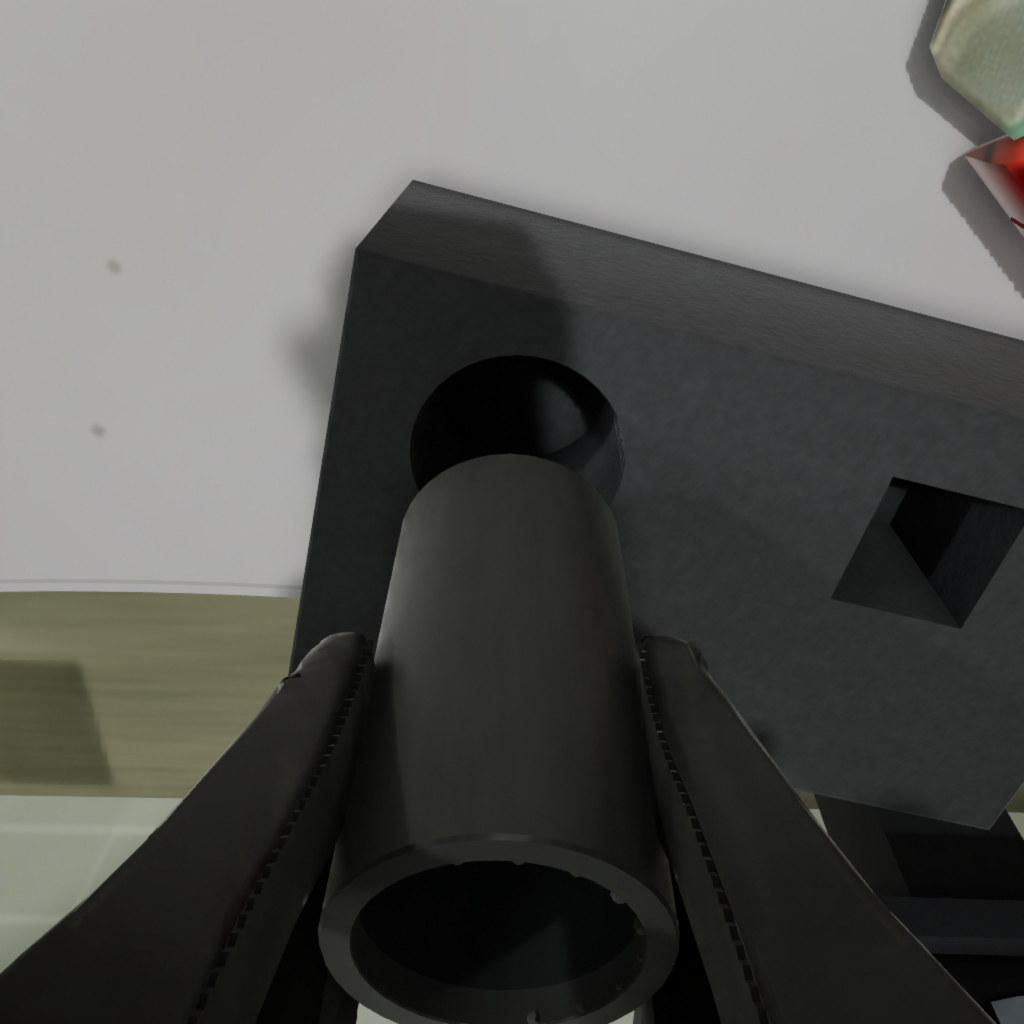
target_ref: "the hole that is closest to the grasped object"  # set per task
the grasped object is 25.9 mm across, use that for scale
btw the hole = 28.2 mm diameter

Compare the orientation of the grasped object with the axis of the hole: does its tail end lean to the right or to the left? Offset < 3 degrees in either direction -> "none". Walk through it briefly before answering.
Leading end at (509, 547)
50 mm back along its center line: (498, 950)
If it were straight, that would be at (484, 918)
The difference has a component of 16.6 px to the right
At about 14.09 px/mm, that's 16.6 / 14.09 = 1.2 mm
Its tail end leans asin(1.2 / 50) = 1° that way, so its leading end points to the left
Answer: none
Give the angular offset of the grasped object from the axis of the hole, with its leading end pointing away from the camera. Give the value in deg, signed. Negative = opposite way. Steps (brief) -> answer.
Leading end at (509, 547)
50 mm back along its center line: (498, 950)
If it were straight, that would be at (484, 918)
The difference has a component of 33.4 px further from the camera
At about 9.06 px/mm, that's 33.4 / 9.06 = 3.7 mm
Its tail end leans asin(3.7 / 50) = 4° that way, so its leading end points nearer to the camera
Answer: -4
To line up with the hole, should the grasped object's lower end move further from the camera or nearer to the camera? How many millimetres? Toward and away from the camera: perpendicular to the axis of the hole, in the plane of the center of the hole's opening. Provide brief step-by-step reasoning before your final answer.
Leading end at (509, 547), hole at (517, 458)
Gap along the axis ≈ 14.7 mm
Pushed straight in, it lands at (513, 490)
Its miss has a component of 31.8 px further from the camera
Scale that way ≈ 6.77 px/mm
Offset = 31.8 / 6.77 = 4.7 mm
Answer: Nearer, 4.7 mm
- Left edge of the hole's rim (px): (409, 451)
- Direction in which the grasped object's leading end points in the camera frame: [0.01, -0.55, 0.84]
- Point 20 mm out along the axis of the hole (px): (512, 536)
